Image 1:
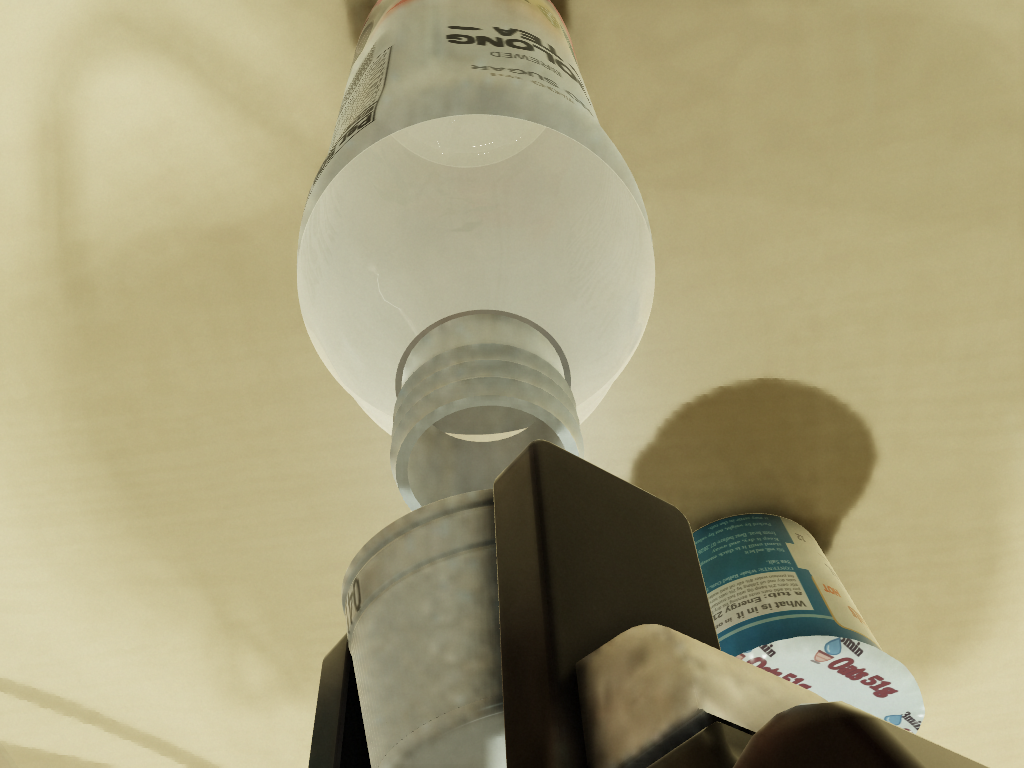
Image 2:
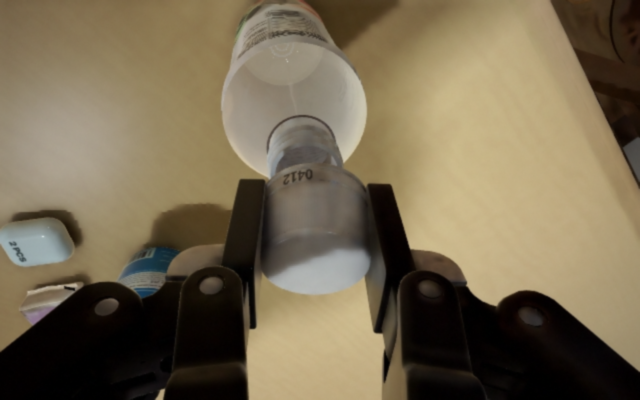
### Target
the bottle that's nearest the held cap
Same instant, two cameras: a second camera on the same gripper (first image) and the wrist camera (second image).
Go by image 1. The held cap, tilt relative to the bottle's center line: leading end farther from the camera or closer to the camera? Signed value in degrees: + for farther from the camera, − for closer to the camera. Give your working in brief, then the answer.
Leading end at (482, 574)
10 mm back along its center line: (498, 651)
If it were straight, that would be at (484, 640)
The difference has a component of 13.7 px farther from the camera
At about 6.33 px/mm, that's 13.7 / 6.33 = 2.2 mm
Its tail end leans asin(2.2 / 10) = 13° that way, so its leading end points closer to the camera
Final answer: -13

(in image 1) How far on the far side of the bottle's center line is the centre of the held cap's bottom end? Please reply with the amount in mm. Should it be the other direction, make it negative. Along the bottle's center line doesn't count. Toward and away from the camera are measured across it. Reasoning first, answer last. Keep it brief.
Image 1: leading end at (482, 574), bottle at (488, 471)
Image 2: leading end at (314, 202), bottle at (306, 174)
Let g be the gap along the axis, d the offset away from image 1's camera, and s the offset to the right in image 1
s ≈ -1.4 mm
In image 1 it looks 11.8 mm out along the axis: 0.62 g + 0.78 d + 0.01 s = 11.8
In image 2 it looks 0.7 mm across the axis (right is positive): -0.91 d + 0.42 s = 0.7
Solving: g = 20.8 mm, d = -1.4 mm
Final answer: -1.4
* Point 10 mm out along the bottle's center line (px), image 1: (491, 521)
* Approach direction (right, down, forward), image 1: [-0.06, -0.55, 0.84]
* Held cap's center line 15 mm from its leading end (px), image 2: (314, 242)
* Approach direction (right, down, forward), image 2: [-0.12, -0.54, 0.84]
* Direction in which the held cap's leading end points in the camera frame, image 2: [-0.02, -0.73, 0.69]
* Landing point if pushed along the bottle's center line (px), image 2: (307, 169)
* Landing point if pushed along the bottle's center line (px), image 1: (477, 464)
